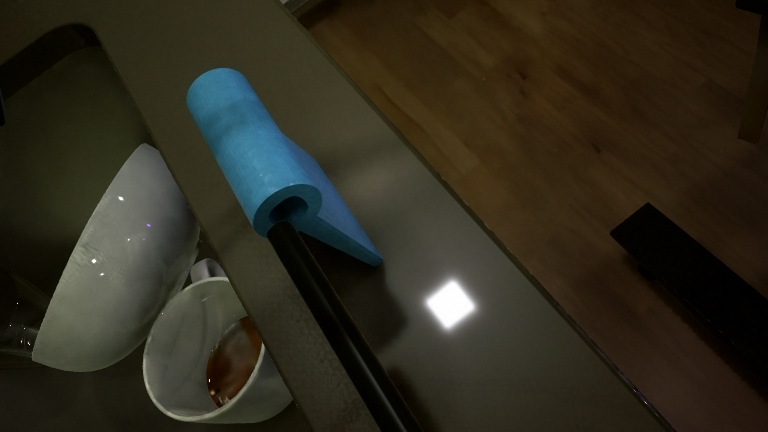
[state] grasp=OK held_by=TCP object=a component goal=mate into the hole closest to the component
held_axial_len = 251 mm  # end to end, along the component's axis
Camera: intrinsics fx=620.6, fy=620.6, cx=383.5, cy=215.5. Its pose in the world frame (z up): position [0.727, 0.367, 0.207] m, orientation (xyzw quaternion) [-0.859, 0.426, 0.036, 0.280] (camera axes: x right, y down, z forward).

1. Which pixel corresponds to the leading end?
x=278, y=229
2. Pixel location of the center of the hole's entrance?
x=288, y=212
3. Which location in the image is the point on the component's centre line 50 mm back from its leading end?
x=362, y=366
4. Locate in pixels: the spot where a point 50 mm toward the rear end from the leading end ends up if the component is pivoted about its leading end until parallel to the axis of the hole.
x=362, y=373
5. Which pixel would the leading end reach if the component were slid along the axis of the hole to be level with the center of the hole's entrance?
x=267, y=208
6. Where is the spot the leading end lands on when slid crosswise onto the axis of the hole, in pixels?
x=300, y=232
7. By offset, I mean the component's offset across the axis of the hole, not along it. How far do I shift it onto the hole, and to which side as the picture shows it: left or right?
4.9 mm to the right
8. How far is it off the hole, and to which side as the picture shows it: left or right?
4.9 mm to the left
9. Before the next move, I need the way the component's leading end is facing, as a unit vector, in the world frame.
[0.27, 0.96, -0.06]
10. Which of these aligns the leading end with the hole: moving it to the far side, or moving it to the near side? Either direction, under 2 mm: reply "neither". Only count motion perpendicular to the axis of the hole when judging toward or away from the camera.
Far side
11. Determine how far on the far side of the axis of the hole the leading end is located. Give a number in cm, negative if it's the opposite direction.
-0.66
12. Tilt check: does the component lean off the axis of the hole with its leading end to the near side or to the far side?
Far side
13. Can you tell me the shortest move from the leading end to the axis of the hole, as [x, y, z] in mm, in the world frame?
[3.7, -1.2, -7.2]
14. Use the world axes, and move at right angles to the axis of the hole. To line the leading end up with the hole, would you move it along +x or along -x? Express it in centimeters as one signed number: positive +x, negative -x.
+0.37
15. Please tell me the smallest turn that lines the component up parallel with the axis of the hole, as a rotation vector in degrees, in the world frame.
[3, -1, -2]
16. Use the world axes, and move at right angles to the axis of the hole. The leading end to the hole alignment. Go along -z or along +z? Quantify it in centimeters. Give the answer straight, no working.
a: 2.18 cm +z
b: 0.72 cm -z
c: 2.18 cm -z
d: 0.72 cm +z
b
